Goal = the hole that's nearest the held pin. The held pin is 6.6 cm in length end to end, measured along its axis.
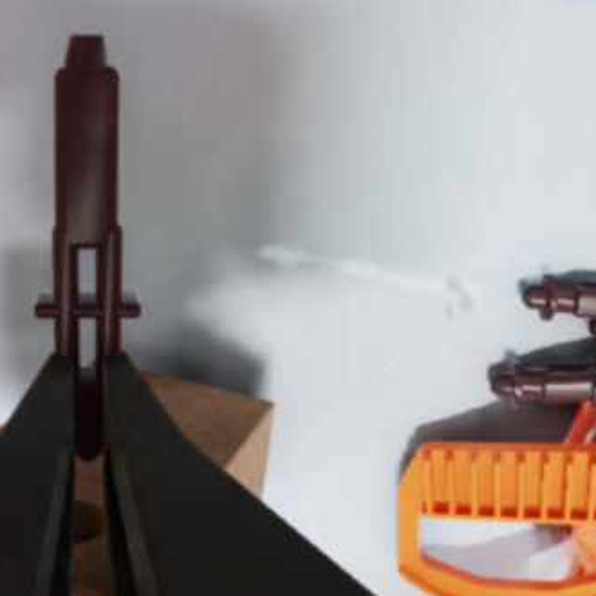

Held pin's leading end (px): (88, 458)
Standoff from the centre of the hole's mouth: 15.1 mm
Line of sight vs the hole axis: 52°
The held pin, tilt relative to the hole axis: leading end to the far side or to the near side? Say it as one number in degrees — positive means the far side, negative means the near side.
0
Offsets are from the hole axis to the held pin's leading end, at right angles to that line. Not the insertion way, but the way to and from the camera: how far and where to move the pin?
2.8 mm farther from the camera
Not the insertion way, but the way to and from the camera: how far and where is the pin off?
2.8 mm too close to the camera
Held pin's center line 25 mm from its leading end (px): (87, 317)
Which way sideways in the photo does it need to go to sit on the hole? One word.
left
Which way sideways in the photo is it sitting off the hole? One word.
right
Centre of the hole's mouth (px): (71, 521)
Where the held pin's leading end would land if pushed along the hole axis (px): (88, 530)
